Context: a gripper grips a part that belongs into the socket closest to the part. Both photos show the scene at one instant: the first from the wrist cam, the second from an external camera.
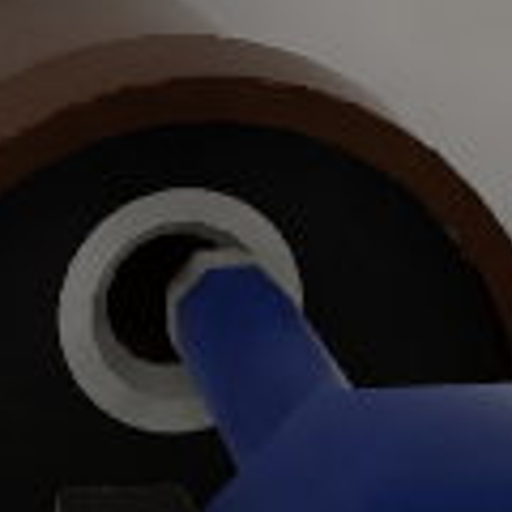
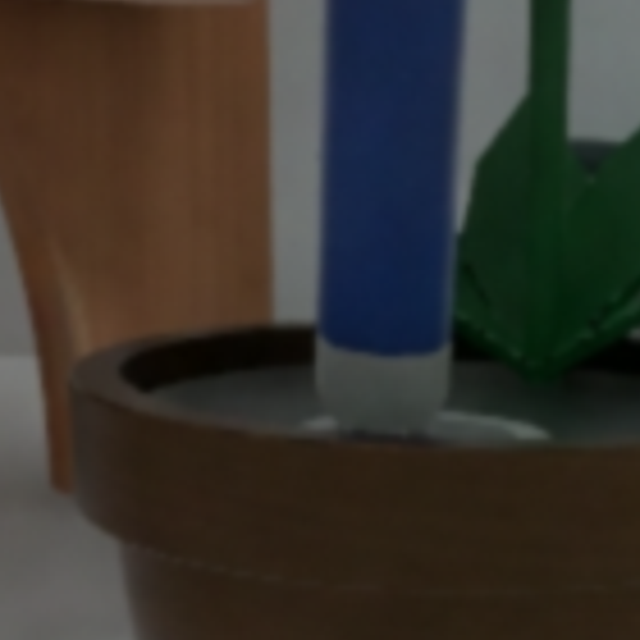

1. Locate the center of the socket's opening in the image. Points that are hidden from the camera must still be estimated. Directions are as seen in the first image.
(180, 310)
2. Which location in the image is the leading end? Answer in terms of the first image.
(218, 298)
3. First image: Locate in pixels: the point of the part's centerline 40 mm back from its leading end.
(327, 479)
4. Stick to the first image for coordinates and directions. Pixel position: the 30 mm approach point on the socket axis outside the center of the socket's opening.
(287, 479)
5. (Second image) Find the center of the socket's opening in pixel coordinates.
(421, 436)
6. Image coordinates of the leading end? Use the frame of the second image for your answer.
(381, 417)
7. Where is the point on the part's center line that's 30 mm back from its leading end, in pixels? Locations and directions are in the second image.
(394, 53)
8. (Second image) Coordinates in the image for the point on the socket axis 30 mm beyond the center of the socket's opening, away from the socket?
(422, 72)
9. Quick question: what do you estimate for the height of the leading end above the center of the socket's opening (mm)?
2 mm
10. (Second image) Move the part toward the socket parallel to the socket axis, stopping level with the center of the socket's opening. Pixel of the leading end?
(381, 436)
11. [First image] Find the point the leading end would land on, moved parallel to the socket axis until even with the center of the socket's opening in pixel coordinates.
(213, 290)
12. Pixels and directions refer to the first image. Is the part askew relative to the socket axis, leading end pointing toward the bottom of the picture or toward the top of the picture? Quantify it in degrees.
down, 6°
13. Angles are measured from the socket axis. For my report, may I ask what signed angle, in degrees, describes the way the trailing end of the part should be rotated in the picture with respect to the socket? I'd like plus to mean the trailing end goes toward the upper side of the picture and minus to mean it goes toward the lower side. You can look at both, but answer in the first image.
-6°
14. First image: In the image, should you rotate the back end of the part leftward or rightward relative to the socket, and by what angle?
Rightward, 5°
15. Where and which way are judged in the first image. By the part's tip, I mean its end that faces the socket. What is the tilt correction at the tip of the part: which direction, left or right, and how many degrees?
Left, 5°
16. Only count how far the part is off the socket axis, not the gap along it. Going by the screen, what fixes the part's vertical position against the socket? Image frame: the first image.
Bring it lower
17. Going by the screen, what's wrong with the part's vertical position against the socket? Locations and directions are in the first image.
It's high
